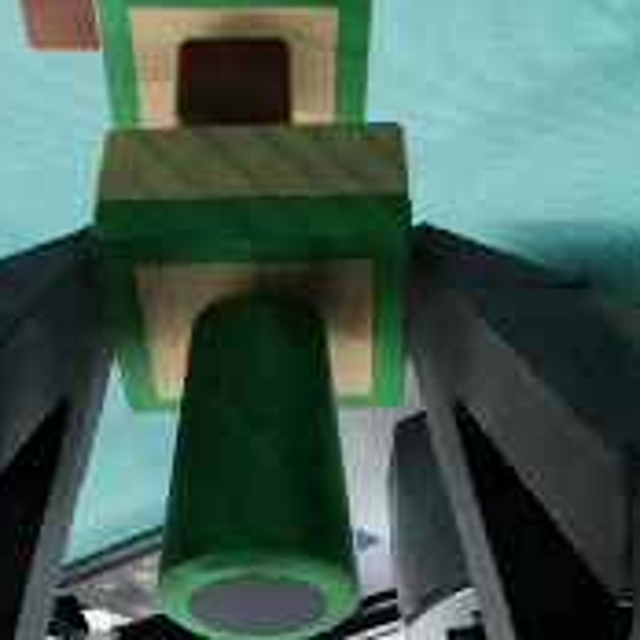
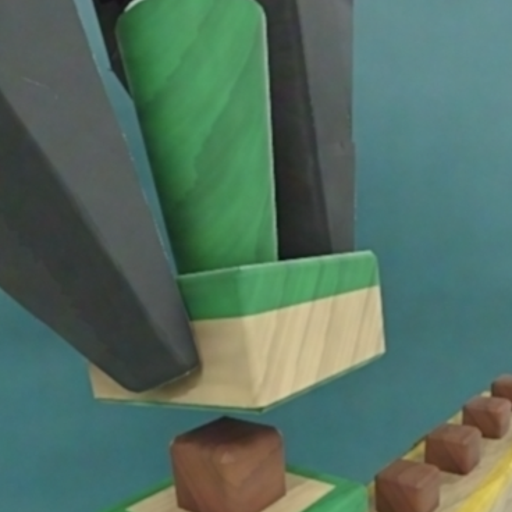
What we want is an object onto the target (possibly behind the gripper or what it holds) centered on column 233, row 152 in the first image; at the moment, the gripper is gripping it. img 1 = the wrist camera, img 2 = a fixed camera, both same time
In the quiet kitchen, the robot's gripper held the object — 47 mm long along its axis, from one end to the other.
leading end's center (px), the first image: (259, 218)
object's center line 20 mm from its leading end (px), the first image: (258, 367)
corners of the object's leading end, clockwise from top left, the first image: (100, 122), (404, 113), (399, 300), (134, 307)
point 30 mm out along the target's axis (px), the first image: (228, 386)
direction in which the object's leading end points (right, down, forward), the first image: [-0.02, -0.68, 0.73]
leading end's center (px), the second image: (244, 379)
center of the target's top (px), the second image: (225, 431)
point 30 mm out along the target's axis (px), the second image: (204, 222)
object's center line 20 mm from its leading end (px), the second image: (223, 240)
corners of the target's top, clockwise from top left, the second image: (165, 437), (224, 412), (284, 425), (226, 454)
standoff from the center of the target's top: 7.6 mm
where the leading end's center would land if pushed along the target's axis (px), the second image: (248, 427)
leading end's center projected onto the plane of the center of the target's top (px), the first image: (260, 163)
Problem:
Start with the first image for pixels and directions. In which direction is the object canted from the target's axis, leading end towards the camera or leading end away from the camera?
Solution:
away
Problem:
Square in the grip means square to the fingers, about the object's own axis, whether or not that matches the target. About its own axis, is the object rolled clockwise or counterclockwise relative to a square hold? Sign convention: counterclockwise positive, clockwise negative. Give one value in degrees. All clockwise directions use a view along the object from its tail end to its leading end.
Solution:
2
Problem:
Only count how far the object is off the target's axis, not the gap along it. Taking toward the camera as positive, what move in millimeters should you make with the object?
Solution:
2.0 mm
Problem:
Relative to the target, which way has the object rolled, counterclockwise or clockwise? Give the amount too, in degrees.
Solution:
2° counterclockwise
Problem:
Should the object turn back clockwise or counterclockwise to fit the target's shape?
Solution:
clockwise
